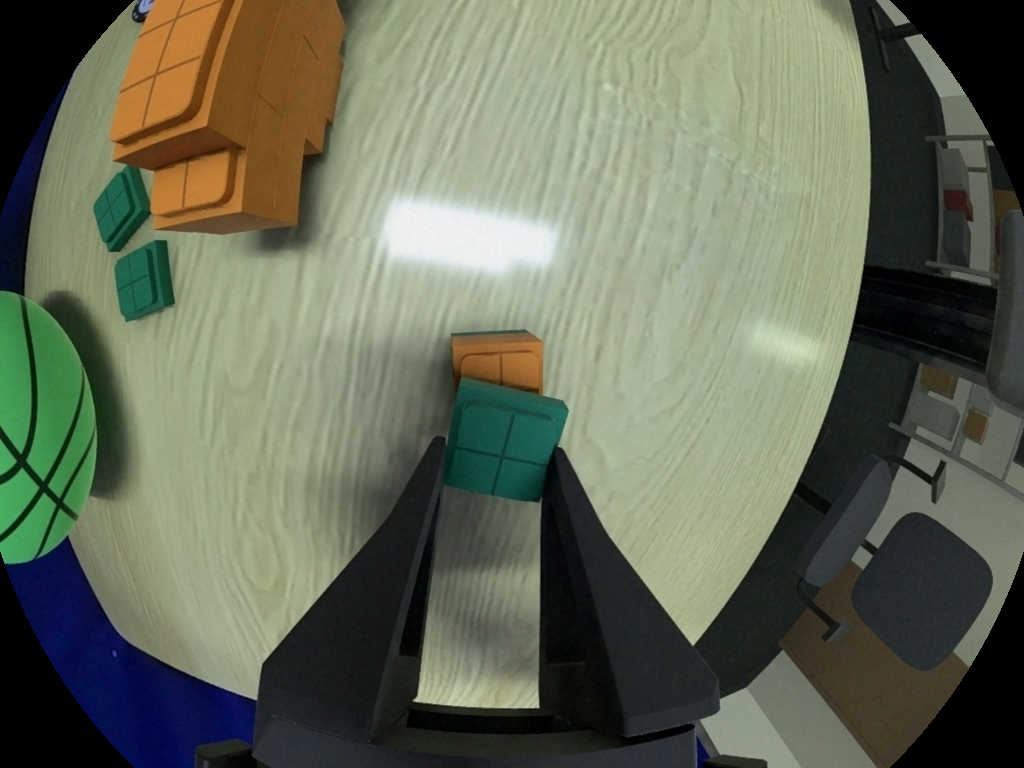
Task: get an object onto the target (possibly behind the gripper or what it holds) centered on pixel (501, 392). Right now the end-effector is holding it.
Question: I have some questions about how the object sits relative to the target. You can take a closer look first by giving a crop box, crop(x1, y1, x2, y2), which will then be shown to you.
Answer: crop(370, 320, 610, 560)
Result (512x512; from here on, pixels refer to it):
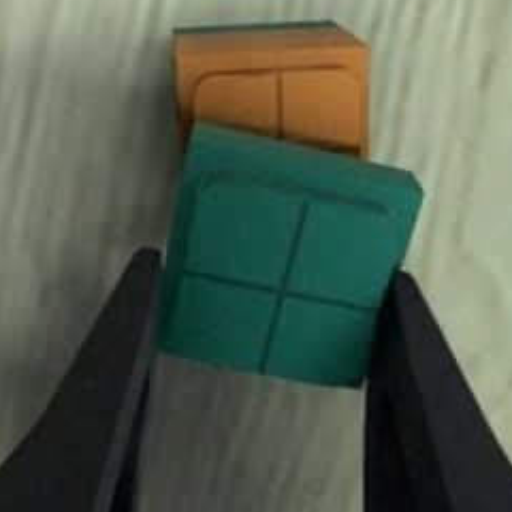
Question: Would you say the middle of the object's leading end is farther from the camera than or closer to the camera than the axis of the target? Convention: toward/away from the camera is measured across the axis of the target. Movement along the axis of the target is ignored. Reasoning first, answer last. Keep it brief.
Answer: Leading end at (279, 248), target at (281, 154)
Gap along the axis ≈ 15.0 mm
Pushed straight on, it lands at (265, 209)
Its miss has a component of 44.9 px farther from the camera
Scale that way ≈ 5.75 px/mm
Offset = 44.9 / 5.75 = 7.8 mm
So: Farther
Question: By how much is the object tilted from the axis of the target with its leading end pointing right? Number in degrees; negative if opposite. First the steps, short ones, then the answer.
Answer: Leading end at (279, 248)
10 mm back along its center line: (281, 278)
If it were straight, that would be at (290, 279)
The difference has a component of 7.7 px left
At about 7.45 px/mm, that's 7.7 / 7.45 = 1.0 mm
Its back end leans asin(1.0 / 10) = 6° that way, so its leading end points right
So: 6
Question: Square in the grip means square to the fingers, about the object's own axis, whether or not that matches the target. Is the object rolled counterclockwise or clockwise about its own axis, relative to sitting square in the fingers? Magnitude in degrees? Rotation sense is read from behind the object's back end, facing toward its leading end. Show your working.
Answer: Across its leading end, its midline runs from (173, 225) to (382, 269)
Square in the fingers, that would run from (171, 237) to (385, 257)
So it's rolled about 7° clockwise
So: Clockwise, 7 deg
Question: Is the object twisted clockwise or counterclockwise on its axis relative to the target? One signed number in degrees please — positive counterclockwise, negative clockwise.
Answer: -15
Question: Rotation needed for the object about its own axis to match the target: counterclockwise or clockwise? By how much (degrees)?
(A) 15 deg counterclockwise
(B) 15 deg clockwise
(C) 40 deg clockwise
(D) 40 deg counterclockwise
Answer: A
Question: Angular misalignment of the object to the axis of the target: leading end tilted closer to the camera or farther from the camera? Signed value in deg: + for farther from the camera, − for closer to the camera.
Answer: 4
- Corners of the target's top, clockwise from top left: (192, 77), (363, 68), (362, 224), (202, 238)
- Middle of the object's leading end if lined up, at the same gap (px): (297, 188)
